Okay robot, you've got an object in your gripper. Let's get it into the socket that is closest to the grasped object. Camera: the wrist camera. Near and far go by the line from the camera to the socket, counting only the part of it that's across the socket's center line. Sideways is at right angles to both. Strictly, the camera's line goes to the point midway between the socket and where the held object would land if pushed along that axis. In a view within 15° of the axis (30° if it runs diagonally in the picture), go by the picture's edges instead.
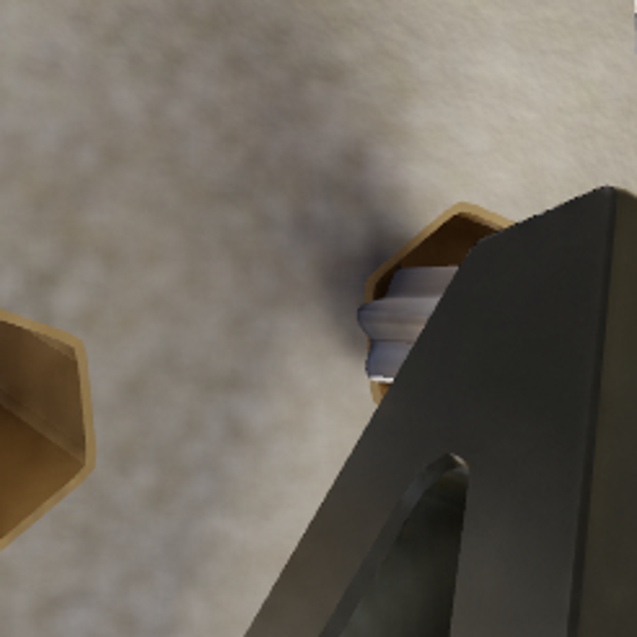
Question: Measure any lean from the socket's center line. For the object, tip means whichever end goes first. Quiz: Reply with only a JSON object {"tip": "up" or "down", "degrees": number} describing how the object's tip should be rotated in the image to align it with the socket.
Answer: {"tip": "up", "degrees": 11.0}
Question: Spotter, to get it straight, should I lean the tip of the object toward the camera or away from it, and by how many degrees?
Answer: Toward the camera, 8.0°
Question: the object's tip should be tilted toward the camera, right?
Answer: yes
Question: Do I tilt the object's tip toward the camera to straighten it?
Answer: Yes.
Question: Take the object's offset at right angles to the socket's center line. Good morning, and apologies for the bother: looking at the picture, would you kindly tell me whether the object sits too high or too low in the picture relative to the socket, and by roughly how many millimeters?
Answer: Too low, by 2.2 mm
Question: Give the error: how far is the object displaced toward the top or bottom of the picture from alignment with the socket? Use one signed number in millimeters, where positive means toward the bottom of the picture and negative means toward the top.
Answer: +2.2 mm
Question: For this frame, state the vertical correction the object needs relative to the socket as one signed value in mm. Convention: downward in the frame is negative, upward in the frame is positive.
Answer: +2.2 mm
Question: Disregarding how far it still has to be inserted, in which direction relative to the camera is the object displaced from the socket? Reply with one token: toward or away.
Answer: toward
